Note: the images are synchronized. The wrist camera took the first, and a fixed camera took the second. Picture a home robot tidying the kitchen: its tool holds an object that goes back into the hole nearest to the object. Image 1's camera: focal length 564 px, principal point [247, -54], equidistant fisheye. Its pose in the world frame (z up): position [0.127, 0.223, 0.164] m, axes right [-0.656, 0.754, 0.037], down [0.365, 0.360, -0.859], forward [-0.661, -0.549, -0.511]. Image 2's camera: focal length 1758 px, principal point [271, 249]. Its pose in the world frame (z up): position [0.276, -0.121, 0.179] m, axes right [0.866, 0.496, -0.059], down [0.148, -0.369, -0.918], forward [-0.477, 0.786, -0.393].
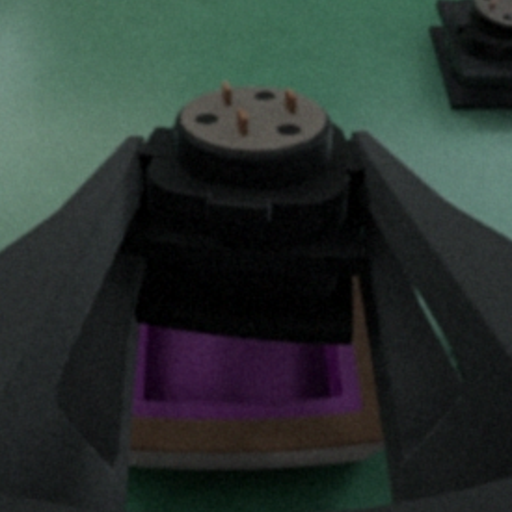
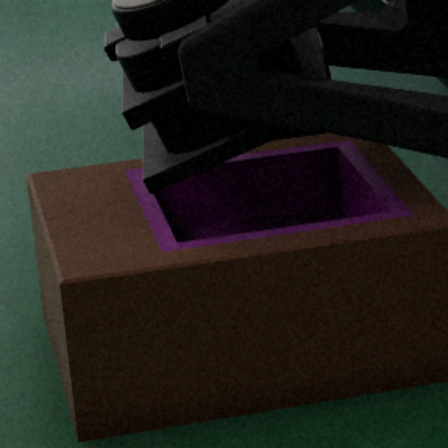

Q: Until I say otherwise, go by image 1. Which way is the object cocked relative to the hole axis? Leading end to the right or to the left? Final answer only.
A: Right

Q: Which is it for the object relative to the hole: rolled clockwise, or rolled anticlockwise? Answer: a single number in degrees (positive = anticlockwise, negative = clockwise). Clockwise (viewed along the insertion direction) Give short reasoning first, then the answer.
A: Across its leading end, its midline runs from [155, 251] to [350, 269]
Matched to the hole, that would run from [151, 262] to [348, 257]
So it's rolled about 10° clockwise
Answer: -10

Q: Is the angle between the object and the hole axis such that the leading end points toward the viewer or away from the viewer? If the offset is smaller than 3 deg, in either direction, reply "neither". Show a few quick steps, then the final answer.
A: If it were straight, the object would be seen about 27° from end-on
It's seen about 49° from end-on
Its tail end leans 49 - 27 = 22° away from the viewer, so its leading end points toward the viewer
Answer: Toward

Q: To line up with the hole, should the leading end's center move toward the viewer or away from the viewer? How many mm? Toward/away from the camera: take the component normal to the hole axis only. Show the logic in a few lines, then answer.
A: Image 1: leading end at [251, 263], hole at [236, 308]
Image 2: leading end at [239, 114], hole at [262, 191]
Let g be the gap along the axis, d the offset away from image 1's camera, and s the offset to the right in image 1
s ≈ 2.4 mm
In image 1 it looks 10.1 mm out along the axis: 0.38 g + 0.93 d - 0.02 s = 10.1
In image 2 it looks 17.2 mm out along the axis: 0.93 g - 0.04 d + 0.36 s = 17.2
Solving: g = 17.7 mm, d = 3.7 mm
Answer: 3.7 mm toward

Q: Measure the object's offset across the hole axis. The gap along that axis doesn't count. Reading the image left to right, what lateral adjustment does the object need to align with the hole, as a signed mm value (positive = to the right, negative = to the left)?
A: -2.4 mm

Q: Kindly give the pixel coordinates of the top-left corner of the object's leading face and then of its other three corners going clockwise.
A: [179, 197], [349, 209], [351, 346], [122, 321]

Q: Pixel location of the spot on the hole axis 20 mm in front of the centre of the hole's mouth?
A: [238, 272]

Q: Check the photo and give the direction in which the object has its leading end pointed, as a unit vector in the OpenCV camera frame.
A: [-0.01, 0.99, 0.16]

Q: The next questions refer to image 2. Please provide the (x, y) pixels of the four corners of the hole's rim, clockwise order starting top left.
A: [143, 173], [338, 146], [391, 211], [177, 242]

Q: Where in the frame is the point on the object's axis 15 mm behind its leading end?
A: [210, 57]

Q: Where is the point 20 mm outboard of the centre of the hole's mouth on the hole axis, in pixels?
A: [257, 106]

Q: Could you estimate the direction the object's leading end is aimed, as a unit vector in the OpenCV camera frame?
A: [0.41, 0.79, 0.45]

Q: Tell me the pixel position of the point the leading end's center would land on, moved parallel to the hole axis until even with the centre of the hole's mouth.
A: [244, 189]

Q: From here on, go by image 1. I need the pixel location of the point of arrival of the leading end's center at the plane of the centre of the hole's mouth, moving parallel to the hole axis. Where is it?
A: [247, 295]

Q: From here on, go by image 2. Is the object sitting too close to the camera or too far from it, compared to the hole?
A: Too far

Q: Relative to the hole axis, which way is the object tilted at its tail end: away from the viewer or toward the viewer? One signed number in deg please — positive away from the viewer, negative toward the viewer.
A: -5

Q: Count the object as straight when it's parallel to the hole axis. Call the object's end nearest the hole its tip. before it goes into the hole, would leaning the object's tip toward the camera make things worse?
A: no

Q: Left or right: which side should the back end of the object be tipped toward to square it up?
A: Right
